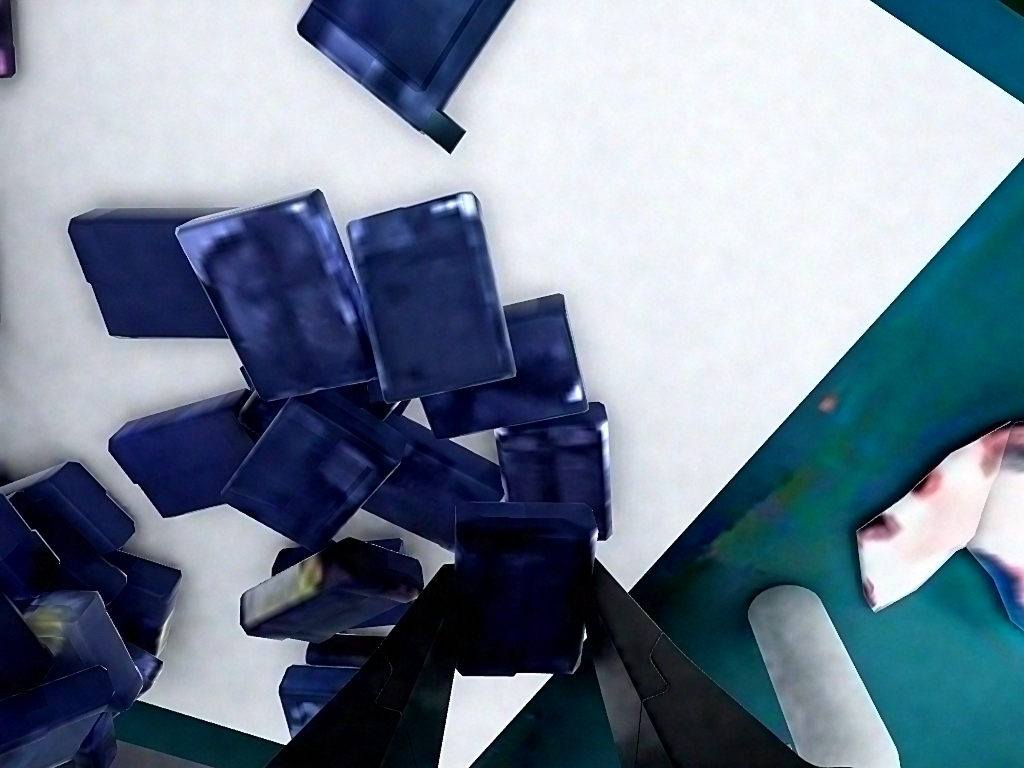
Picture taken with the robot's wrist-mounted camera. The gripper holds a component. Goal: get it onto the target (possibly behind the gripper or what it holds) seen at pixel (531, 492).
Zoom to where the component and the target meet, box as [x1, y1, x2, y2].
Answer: [310, 340, 680, 710]
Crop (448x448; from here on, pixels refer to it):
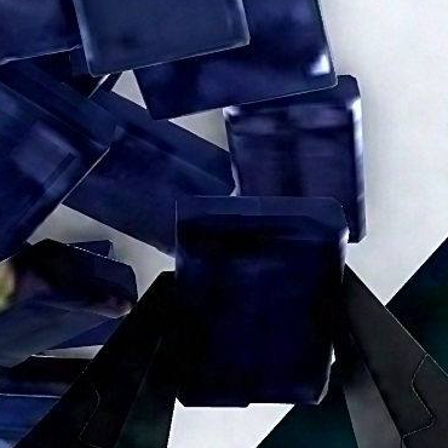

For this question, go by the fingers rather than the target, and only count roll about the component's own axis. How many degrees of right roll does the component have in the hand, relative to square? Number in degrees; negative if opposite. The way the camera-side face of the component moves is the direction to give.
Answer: 6

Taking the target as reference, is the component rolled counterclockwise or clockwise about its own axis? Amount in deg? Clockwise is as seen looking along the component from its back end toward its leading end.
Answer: 9° clockwise

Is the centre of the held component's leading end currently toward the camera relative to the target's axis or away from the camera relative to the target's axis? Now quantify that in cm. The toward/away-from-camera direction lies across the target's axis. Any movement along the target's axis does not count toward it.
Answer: 0.19 cm away

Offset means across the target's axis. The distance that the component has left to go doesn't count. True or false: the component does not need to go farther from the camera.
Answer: True

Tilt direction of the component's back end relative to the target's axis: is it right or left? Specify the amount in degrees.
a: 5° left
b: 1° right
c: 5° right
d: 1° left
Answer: c

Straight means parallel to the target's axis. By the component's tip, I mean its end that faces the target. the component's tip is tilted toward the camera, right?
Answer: no

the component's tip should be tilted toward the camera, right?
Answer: yes

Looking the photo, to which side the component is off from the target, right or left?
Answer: Left

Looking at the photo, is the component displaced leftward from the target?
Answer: Yes

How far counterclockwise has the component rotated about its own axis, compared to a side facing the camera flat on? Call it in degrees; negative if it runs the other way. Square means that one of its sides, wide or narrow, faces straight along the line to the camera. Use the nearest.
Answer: -7

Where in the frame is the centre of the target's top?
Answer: (268, 185)

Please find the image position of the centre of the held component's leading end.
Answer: (251, 281)

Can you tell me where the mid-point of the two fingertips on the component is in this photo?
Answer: (261, 276)

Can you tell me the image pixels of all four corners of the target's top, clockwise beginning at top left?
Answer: (227, 112), (290, 108), (304, 249), (249, 252)

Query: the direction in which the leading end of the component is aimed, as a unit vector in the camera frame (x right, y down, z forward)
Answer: [-0.05, -0.41, 0.91]

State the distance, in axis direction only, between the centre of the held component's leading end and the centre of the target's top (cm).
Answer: 3.02

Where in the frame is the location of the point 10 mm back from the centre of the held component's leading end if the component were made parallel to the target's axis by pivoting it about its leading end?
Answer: (249, 318)

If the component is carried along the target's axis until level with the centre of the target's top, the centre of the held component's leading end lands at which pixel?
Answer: (255, 190)
